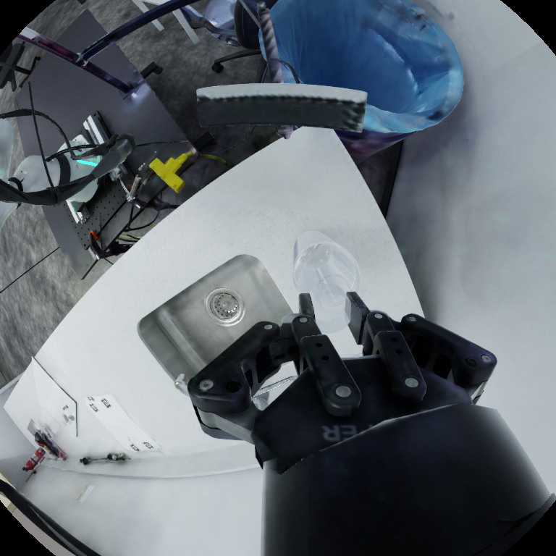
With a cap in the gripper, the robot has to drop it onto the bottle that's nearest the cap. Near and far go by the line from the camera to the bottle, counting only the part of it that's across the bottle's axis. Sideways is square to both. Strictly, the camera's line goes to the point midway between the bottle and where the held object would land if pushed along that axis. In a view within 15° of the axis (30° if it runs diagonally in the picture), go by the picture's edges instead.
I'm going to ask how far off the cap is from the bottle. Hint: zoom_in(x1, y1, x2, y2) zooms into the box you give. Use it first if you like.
zoom_in(250, 240, 360, 350)
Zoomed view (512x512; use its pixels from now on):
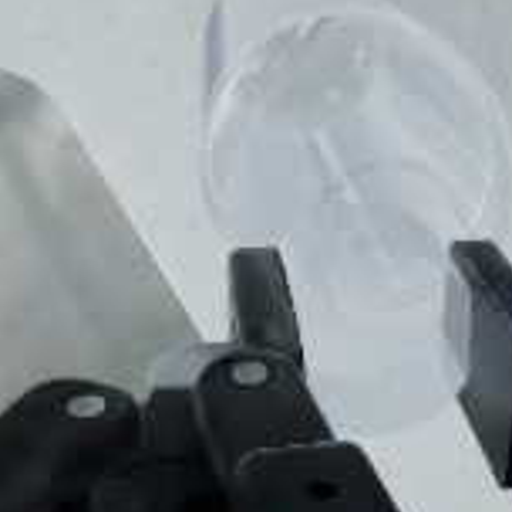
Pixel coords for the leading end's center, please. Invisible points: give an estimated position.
[359, 292]
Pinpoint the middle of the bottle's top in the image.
[391, 245]
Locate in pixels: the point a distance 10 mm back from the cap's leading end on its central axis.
[370, 323]
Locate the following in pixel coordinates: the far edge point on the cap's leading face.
[390, 368]
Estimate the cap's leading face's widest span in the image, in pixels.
193
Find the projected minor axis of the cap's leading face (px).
170
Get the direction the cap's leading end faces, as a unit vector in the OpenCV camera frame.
[0.02, -0.35, 0.94]
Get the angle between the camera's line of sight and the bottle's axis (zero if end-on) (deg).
20
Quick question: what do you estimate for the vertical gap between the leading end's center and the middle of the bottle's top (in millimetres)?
37
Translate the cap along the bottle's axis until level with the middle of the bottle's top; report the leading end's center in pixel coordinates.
[334, 221]
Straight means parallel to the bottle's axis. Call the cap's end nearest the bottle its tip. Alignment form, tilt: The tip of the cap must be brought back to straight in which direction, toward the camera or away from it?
The tip must be brought back 6° away from the camera.
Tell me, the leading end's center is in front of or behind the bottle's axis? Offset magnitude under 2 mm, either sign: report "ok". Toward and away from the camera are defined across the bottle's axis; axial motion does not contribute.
in front
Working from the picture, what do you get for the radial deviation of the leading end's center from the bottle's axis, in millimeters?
12
